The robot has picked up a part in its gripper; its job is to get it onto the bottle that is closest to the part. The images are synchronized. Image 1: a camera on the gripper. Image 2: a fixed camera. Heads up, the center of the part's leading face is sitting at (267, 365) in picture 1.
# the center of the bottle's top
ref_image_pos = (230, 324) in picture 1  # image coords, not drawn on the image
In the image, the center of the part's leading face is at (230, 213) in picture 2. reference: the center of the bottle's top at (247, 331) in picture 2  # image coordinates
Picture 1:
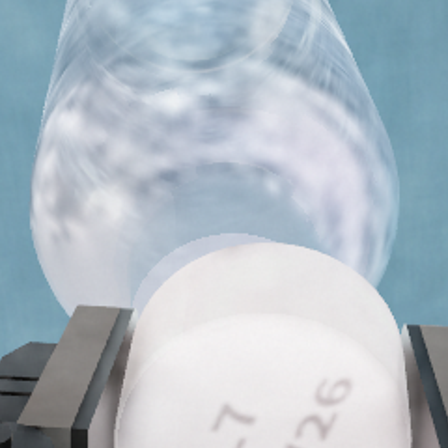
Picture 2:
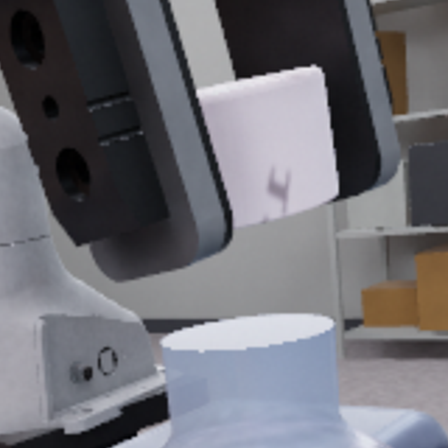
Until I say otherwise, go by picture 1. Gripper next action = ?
Tilt the part's rear end 6 deg right, pivoting on its leading end. Shift the part 4 mm left and 3 mm away from the camera. Then guide it straight on.

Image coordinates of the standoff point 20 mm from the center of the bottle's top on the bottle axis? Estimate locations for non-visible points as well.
(241, 406)

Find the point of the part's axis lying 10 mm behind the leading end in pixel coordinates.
(265, 411)

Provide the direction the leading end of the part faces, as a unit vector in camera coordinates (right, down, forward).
[-0.02, -0.39, 0.92]

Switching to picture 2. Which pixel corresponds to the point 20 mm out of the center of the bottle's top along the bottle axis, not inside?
(233, 192)

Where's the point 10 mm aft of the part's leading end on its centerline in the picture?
(218, 143)

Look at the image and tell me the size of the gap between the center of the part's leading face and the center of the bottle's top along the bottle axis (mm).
17 mm

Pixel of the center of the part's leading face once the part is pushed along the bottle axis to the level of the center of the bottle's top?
(242, 326)

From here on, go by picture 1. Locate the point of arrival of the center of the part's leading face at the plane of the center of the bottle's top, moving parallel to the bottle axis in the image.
(255, 299)

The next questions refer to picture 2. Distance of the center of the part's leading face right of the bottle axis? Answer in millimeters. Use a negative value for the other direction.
-1

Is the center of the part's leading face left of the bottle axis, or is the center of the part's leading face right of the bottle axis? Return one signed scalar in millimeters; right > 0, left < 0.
-1
